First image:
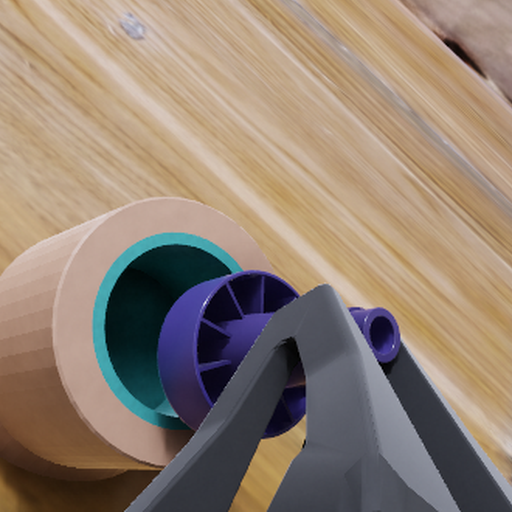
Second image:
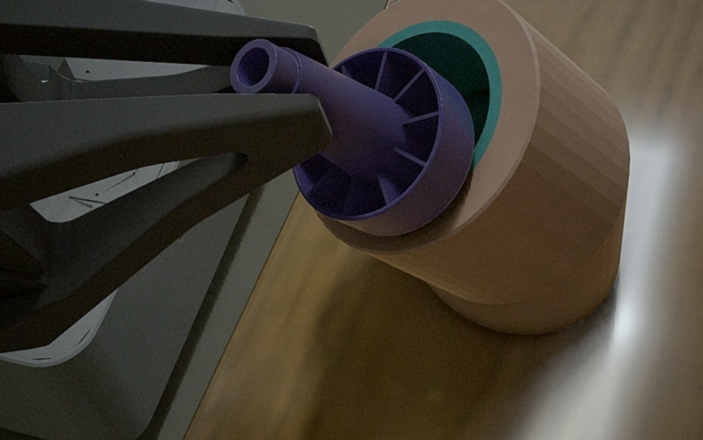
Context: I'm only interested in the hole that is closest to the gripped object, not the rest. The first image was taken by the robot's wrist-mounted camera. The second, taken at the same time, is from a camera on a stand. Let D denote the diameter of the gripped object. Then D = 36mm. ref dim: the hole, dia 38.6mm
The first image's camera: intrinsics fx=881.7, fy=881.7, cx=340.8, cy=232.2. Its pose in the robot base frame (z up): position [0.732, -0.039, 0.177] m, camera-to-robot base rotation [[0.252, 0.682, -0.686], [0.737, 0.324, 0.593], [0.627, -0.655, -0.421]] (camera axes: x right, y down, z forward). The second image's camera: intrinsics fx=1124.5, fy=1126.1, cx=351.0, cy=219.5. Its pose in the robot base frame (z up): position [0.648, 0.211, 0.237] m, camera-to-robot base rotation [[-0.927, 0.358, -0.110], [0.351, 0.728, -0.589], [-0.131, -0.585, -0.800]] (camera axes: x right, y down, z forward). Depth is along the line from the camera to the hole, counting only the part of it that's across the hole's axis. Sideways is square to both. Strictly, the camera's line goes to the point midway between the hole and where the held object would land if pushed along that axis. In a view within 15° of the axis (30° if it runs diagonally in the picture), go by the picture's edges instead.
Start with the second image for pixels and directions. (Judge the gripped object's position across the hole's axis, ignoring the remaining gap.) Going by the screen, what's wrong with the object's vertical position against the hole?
It's low

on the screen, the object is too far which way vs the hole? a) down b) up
a

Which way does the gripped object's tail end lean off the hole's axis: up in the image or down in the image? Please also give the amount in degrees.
0°
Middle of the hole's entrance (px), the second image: (411, 116)

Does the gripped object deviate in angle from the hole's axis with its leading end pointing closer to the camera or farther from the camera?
Farther

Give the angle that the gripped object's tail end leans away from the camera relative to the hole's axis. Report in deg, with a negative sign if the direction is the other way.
-4
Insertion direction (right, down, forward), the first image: [-0.66, 0.19, 0.72]
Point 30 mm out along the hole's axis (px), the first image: (264, 312)
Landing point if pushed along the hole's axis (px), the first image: (212, 360)
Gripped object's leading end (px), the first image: (217, 359)

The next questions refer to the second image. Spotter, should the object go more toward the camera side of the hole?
No

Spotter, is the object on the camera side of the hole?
Yes
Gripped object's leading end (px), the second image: (404, 156)
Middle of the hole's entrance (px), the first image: (184, 329)
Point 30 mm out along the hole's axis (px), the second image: (322, 58)
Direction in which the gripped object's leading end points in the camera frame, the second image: [0.56, 0.27, 0.78]
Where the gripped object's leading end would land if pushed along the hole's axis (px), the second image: (409, 159)
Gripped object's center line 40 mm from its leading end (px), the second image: (287, 87)
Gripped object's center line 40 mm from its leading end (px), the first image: (344, 340)

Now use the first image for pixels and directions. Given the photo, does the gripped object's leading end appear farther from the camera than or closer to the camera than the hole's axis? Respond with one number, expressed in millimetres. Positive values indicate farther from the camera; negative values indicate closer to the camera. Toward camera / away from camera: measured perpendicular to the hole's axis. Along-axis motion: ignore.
6.2
